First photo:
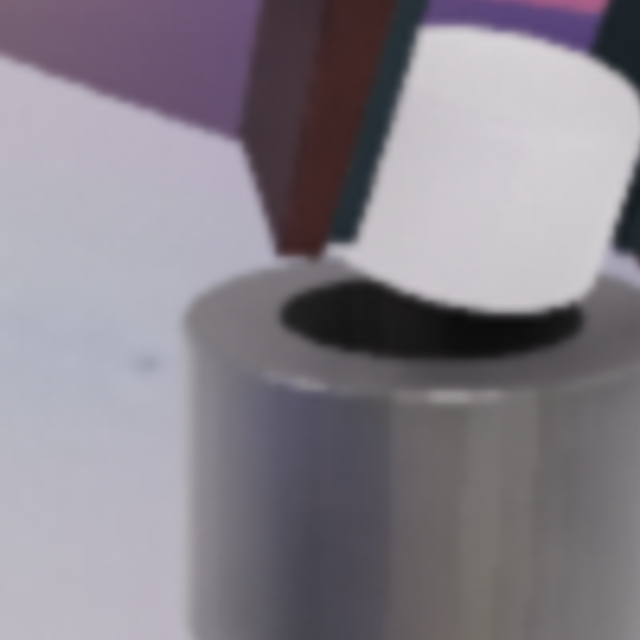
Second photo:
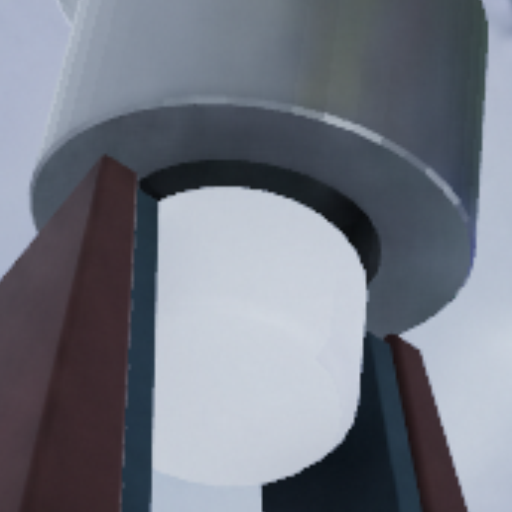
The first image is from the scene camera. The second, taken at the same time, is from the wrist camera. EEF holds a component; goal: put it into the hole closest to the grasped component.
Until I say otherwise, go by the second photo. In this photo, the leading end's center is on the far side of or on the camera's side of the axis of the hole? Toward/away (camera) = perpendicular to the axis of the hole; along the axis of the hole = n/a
Camera's side
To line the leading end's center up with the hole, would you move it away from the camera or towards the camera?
Away
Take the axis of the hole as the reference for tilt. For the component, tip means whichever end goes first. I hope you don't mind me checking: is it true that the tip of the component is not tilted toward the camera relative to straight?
Yes
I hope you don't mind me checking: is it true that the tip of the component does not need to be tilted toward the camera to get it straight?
No
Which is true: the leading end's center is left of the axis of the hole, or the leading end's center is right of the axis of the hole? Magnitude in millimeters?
0.4 mm left
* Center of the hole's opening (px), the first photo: (431, 314)
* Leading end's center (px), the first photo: (458, 245)
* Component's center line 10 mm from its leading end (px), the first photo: (480, 153)
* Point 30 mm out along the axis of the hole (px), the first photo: (436, 19)
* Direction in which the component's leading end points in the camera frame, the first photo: [-0.16, 0.95, 0.27]
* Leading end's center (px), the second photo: (236, 285)
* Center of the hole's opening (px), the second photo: (247, 241)
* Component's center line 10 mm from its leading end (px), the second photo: (226, 351)
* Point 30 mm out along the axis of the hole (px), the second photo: (207, 484)
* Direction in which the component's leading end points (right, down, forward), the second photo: [0.14, -0.64, 0.75]
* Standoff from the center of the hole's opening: 7.7 mm
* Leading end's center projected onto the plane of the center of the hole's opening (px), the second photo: (246, 227)
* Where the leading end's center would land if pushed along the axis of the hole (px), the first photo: (457, 319)
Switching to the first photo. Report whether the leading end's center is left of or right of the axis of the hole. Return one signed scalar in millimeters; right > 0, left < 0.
2.5
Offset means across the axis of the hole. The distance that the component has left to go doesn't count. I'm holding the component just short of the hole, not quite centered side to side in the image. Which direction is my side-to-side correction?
Leftward.
